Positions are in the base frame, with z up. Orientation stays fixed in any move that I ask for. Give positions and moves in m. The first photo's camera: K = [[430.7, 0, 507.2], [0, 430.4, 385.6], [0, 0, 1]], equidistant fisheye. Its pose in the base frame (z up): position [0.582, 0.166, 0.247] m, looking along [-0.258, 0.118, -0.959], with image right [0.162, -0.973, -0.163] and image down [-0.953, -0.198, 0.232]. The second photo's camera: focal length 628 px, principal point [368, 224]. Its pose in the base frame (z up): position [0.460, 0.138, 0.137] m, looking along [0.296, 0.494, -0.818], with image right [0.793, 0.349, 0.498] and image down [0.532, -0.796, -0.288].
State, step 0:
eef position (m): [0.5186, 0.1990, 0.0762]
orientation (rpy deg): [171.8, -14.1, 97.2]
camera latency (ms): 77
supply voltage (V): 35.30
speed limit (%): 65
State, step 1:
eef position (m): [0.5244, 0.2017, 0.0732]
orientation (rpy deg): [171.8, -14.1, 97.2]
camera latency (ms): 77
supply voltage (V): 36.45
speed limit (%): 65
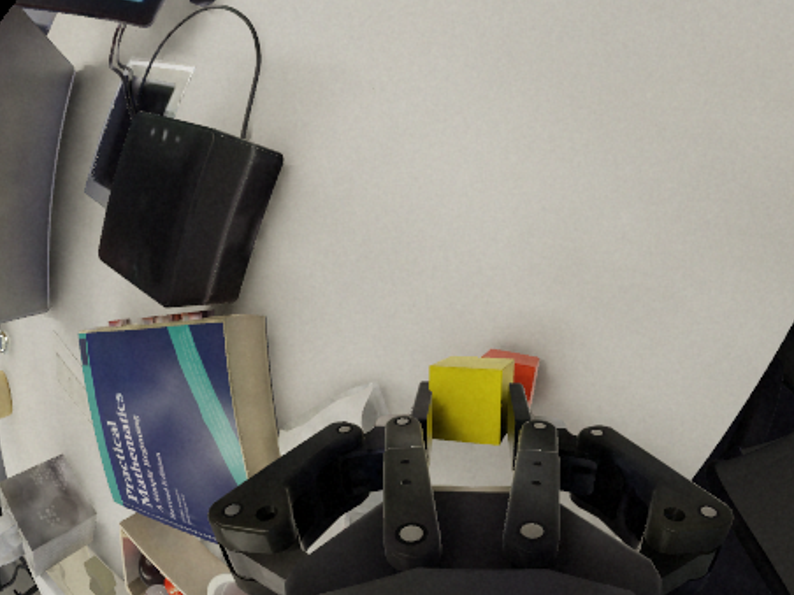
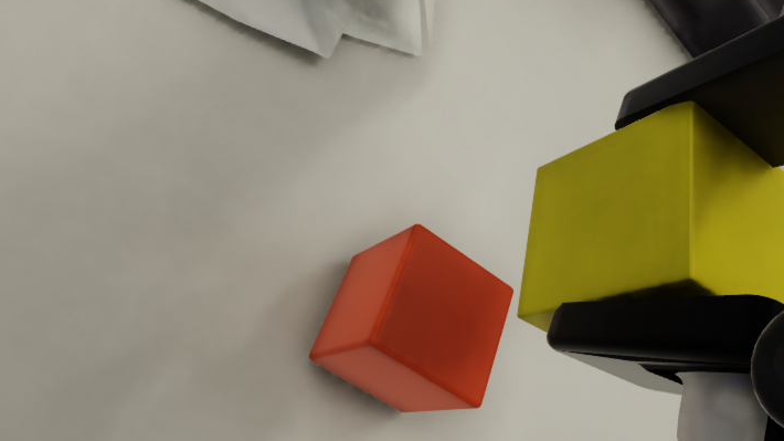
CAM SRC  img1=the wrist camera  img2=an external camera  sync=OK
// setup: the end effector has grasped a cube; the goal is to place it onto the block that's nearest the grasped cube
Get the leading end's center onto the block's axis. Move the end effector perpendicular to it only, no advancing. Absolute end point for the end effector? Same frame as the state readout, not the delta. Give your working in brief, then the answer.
Now at [0.5244, 0.2017, 0.0732]
Move by [-0.0060, -0.0055, 0.0000]
x: 0.5244 - 0.0060 = 0.5184
y: 0.2017 - 0.0055 = 0.1962
z: 0.0732 + 0.0000 = 0.0732
So: [0.5184, 0.1962, 0.0732]
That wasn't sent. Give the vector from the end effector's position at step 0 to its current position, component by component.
[0.0058, 0.0027, -0.0030]
